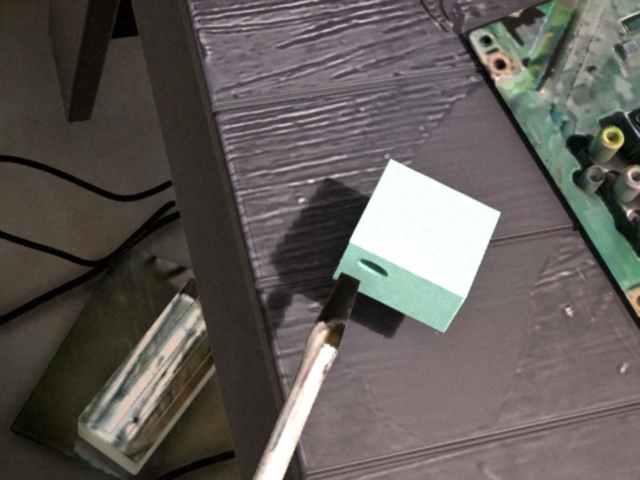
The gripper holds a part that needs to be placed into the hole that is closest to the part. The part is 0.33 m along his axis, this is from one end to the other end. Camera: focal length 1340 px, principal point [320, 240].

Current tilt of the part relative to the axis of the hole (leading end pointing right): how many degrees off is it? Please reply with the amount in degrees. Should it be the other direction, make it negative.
-3

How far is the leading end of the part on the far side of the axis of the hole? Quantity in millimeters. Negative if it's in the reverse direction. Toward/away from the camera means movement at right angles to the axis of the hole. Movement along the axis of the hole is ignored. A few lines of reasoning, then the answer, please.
Leading end at [350, 276], hole at [372, 267]
Gap along the axis ≈ 3.0 mm
Pushed straight in, it lands at [354, 269]
Its miss has a component of 9.0 px away from the camera
Scale that way ≈ 2.24 px/mm
Offset = 9.0 / 2.24 = 4.0 mm
Answer: +4.0

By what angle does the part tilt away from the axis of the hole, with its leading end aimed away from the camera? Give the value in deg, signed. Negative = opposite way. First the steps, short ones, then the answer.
If it were straight, the part would be seen about 52° from end-on
It's seen about 58° from end-on
Its rear end leans 58 - 52 = 6° away from the camera, so its leading end points toward the camera
Answer: -6
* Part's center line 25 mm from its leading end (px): [321, 349]
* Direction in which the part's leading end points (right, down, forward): [0.33, -0.77, 0.55]
